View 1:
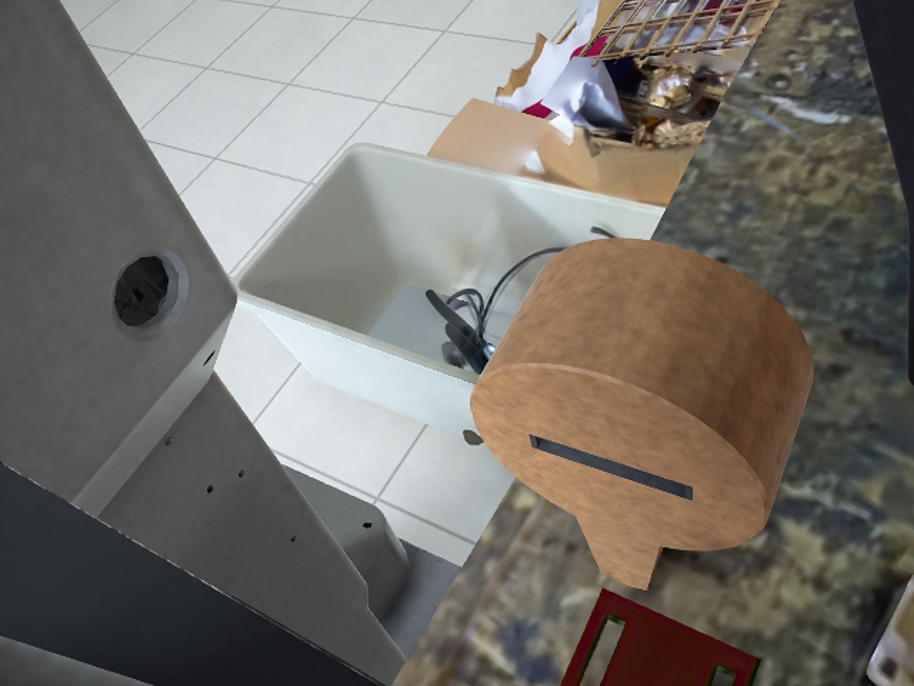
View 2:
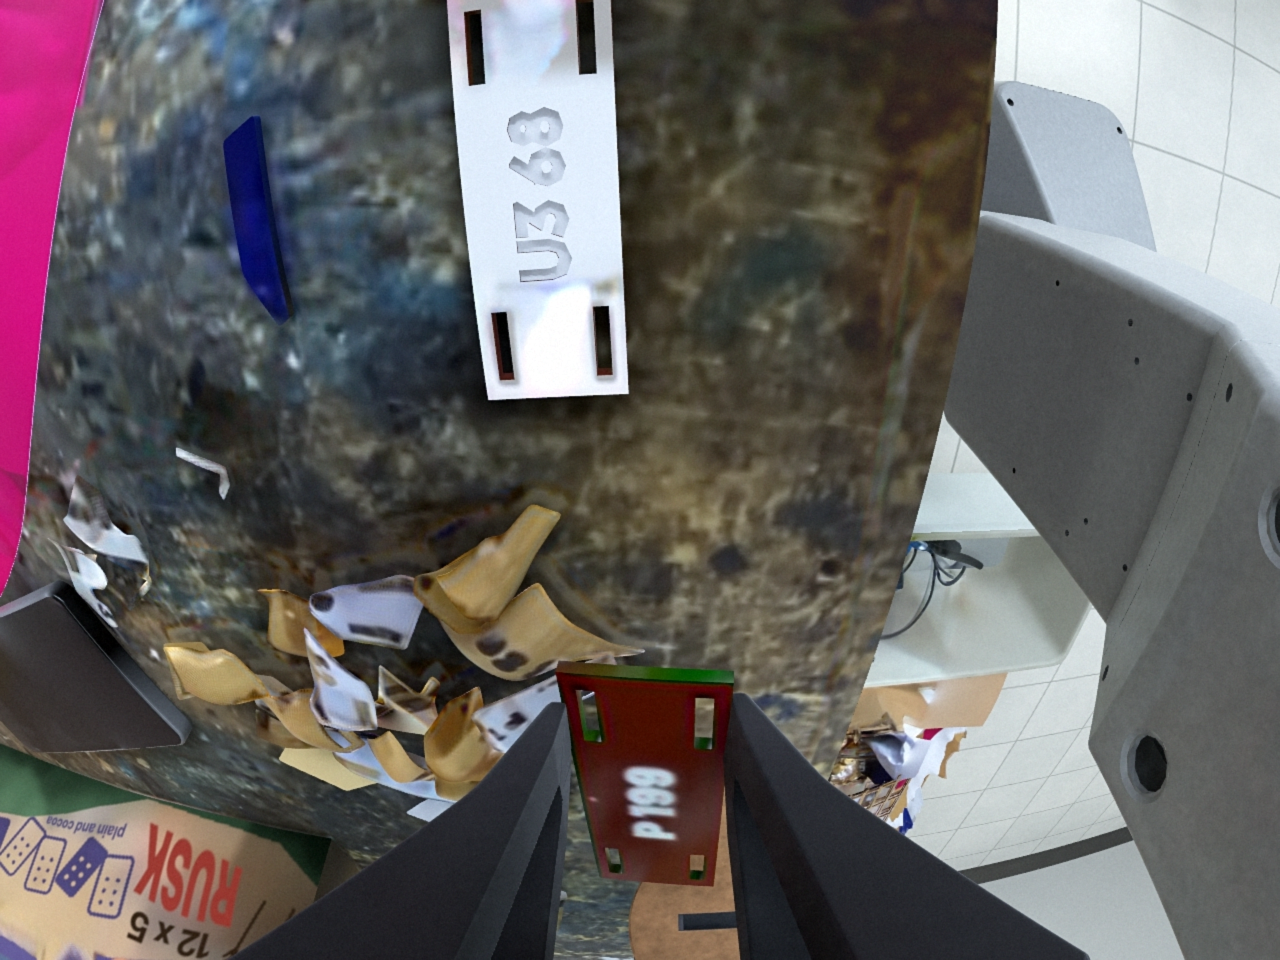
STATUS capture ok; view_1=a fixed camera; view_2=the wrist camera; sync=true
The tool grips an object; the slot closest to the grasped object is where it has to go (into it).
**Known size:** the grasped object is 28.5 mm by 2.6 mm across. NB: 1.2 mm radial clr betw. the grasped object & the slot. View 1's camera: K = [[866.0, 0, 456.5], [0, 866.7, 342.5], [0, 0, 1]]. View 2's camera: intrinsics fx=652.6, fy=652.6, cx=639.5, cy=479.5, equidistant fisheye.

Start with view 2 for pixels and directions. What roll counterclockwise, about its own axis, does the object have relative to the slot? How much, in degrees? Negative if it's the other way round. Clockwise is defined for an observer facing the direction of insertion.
-6
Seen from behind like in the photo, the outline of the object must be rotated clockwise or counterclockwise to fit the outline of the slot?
counterclockwise
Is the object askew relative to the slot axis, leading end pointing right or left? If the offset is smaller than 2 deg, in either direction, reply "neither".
neither
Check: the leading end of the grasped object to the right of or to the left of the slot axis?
left
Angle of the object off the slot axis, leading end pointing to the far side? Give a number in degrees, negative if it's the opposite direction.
0
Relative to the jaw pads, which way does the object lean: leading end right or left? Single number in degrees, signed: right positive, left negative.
+2
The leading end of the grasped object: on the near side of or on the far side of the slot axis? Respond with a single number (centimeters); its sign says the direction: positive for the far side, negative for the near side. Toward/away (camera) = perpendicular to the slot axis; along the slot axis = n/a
+0.3
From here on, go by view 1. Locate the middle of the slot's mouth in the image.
(608, 466)
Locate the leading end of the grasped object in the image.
(678, 624)
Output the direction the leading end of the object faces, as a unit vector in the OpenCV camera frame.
[0.46, -0.75, 0.47]
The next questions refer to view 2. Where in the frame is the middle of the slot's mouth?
(739, 919)
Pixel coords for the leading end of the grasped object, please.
(656, 878)
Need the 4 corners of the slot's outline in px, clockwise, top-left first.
(683, 914), (793, 906), (795, 922), (683, 930)
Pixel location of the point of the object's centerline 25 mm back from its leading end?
(653, 834)
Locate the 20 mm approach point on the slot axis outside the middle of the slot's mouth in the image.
(744, 893)
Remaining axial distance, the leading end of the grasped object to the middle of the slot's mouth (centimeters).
2.3 cm
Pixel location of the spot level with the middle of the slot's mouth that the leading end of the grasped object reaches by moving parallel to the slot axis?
(660, 909)
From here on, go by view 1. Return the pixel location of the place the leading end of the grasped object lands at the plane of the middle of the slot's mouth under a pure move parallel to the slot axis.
(718, 513)
